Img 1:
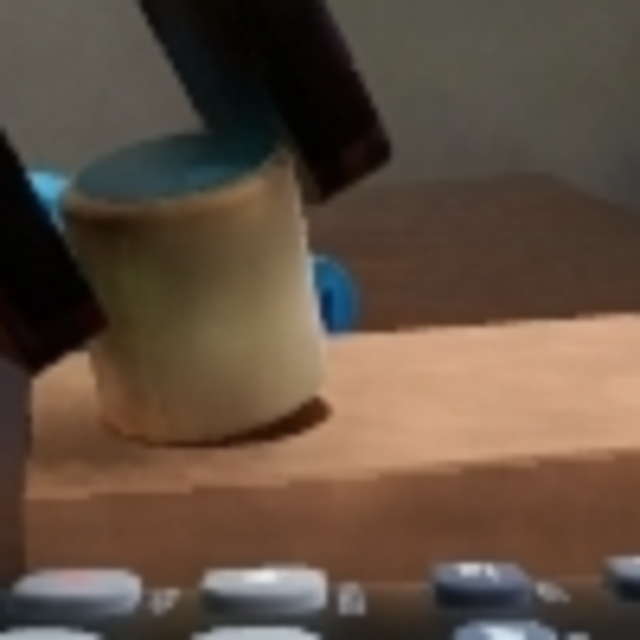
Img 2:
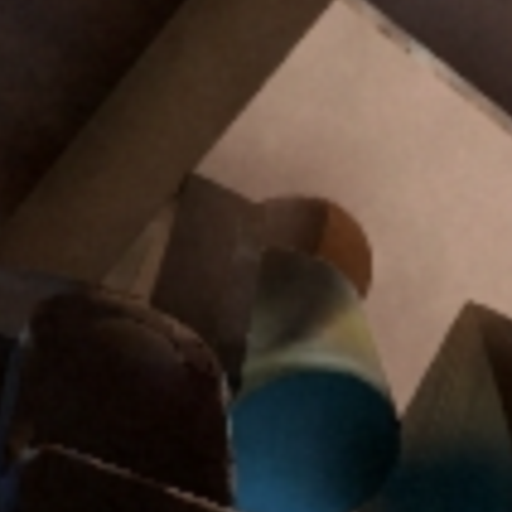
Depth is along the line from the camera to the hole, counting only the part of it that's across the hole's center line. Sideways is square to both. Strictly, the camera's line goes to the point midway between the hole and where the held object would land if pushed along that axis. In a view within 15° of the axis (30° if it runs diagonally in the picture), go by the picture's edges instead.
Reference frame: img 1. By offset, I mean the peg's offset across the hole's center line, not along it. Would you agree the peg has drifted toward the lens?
Yes
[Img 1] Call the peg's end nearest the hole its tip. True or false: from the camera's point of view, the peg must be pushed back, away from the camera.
True
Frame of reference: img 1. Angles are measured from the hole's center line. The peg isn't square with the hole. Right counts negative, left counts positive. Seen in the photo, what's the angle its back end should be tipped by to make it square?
-8°
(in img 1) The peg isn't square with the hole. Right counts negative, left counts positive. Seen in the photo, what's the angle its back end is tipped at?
8°
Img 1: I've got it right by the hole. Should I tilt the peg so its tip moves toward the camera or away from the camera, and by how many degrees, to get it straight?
Tip toward the camera, 9°
